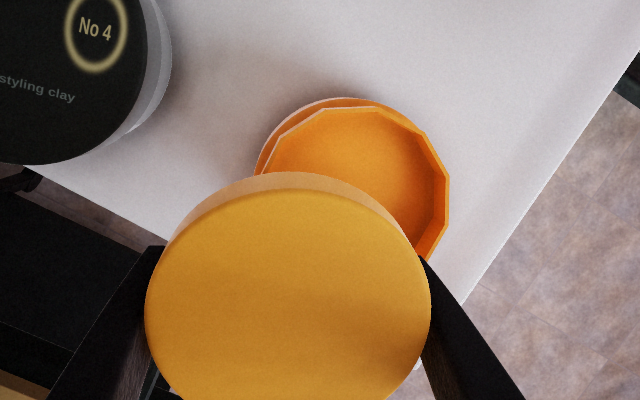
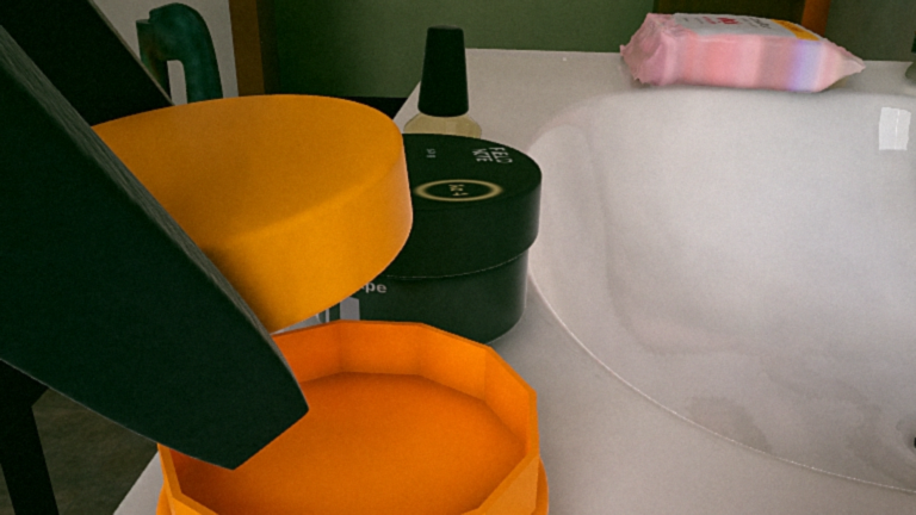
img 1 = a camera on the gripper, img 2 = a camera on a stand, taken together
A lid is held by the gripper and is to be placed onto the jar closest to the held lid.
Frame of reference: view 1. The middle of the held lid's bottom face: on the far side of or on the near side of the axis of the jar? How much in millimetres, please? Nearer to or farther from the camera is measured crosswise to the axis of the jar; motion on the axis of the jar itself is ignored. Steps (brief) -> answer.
View 1: leading end at (289, 293), jar at (354, 206)
View 2: leading end at (207, 245), jar at (354, 410)
Let g be the gap along the axis, d the offset away from view 1's camera, and s the offset to the right in view 1
s ≈ -26.3 mm
In view 1 it looks 11.7 mm out along the axis: 0.28 g + 0.92 d + 0.28 s = 11.7
In view 2 it looks 30.9 mm out along the axis: 0.81 g - 0.29 d - 0.5 s = 30.9
Solving: g = 26.5 mm, d = 12.7 mm
So: 12.7 mm to the far side
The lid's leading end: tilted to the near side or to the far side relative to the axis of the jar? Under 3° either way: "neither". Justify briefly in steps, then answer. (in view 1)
If it were straight, the lid would be seen about 24° from end-on
It's seen about 31° from end-on
Its back end leans 31 - 24 = 7° to the far side, so its leading end points to the near side
So: near side
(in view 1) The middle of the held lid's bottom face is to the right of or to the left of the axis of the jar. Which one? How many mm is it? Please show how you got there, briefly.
Leading end at (289, 293), jar at (354, 206)
Gap along the axis ≈ 26.3 mm
Pushed straight on, it lands at (288, 261)
Its miss has a component of 77.8 px left
Scale that way ≈ 2.96 px/mm
Offset = 77.8 / 2.96 = 26.3 mm
So: 26.3 mm left
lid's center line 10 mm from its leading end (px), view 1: (290, 312)
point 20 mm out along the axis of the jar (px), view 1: (364, 222)
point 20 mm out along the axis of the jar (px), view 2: (349, 311)
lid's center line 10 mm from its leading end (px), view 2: (193, 193)
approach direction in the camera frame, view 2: [-0.01, 0.91, 0.42]
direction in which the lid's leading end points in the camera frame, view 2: [0.10, 0.88, 0.47]
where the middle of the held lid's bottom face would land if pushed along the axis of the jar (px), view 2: (223, 370)
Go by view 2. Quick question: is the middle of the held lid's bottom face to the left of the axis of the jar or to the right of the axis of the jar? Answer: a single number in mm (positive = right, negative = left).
-22.7
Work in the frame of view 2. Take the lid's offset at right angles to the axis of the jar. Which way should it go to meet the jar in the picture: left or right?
Right
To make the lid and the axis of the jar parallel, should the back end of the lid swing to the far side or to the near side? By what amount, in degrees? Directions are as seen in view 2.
2° to the far side
